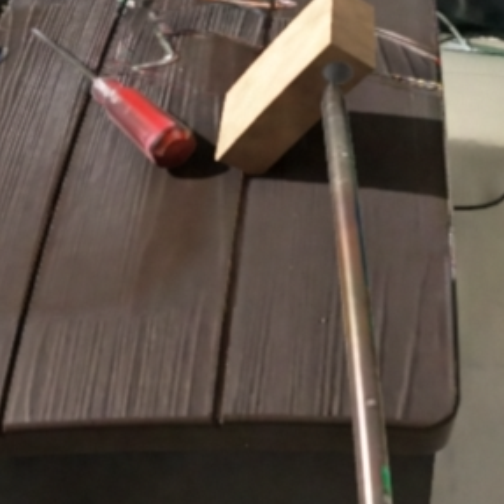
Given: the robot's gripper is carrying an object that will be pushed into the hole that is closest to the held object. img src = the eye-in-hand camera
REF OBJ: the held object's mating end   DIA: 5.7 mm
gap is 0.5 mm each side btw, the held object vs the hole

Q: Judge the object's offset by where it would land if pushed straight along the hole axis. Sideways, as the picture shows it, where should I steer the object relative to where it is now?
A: Further right

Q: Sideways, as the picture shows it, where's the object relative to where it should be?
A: Too far left

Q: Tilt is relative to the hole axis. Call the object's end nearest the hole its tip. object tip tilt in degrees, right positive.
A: -6

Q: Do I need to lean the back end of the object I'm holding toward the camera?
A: Yes.

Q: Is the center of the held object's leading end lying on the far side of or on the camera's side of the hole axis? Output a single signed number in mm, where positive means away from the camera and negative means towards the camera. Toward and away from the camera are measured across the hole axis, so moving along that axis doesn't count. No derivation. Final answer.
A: 1

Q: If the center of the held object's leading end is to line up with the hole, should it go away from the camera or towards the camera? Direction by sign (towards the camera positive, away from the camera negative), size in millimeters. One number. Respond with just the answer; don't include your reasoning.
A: 1
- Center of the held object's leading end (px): x=331, y=80
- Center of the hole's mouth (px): x=337, y=72
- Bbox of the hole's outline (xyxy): [323, 62, 351, 82]
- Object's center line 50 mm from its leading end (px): x=348, y=220
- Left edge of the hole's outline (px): x=323, y=72
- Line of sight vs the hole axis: 35 degrees
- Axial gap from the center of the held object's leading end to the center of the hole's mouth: 3 mm
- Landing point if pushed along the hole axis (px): x=331, y=73
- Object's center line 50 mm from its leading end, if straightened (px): x=325, y=214
